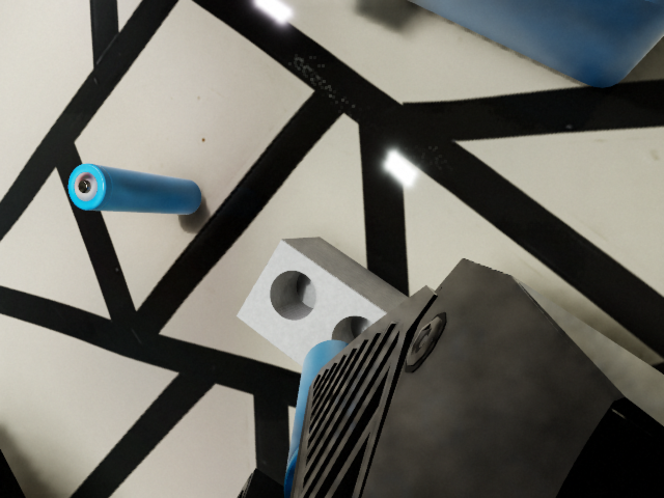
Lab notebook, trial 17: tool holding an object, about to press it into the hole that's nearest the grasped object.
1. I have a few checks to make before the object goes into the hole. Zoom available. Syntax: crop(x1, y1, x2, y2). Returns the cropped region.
crop(260, 270, 410, 420)
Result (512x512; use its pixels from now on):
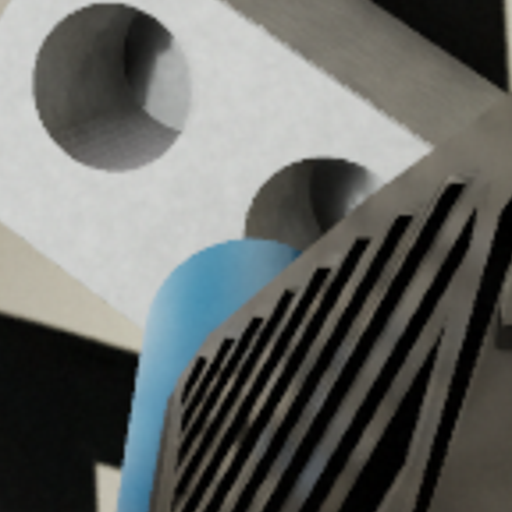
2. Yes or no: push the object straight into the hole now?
No. Swing the object's back end 18° left, pivoting on its leading end. Shift the object 2.2 mm left. Then guide it straight in.
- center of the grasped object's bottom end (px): x=249, y=339
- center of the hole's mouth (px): x=328, y=244
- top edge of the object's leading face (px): x=249, y=236
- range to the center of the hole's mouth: 18.2 cm
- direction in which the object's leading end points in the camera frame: [-0.02, -0.05, 1.00]
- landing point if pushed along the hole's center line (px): x=347, y=247
